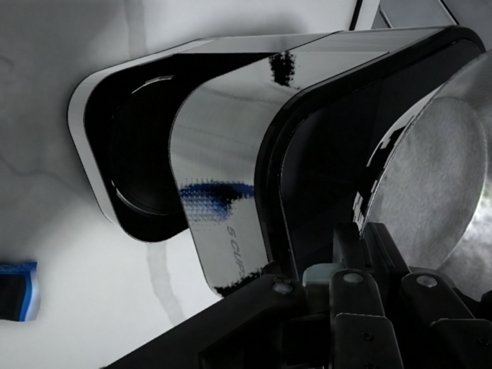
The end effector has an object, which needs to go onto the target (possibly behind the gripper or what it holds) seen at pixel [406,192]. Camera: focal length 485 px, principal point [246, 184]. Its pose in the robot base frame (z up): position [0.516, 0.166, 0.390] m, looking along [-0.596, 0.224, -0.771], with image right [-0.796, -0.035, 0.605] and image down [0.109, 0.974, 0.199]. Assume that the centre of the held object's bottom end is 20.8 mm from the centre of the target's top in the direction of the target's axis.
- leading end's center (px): [420, 196]
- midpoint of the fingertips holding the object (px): [356, 248]
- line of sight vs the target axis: 57°
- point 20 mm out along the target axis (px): [443, 201]
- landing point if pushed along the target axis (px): [381, 186]
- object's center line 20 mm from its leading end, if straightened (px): [464, 207]
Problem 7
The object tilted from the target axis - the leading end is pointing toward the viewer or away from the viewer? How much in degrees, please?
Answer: 0°
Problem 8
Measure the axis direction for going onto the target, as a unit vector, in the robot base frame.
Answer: [0.00, 0.00, -1.00]
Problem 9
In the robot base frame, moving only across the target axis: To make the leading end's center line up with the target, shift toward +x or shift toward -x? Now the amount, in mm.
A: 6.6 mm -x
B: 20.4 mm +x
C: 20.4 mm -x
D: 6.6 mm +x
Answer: C
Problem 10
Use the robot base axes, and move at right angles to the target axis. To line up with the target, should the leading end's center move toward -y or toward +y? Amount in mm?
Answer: 5.4 mm +y
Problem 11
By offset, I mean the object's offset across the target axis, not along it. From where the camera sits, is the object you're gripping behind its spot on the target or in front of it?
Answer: In front
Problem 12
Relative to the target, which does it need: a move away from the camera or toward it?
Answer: away
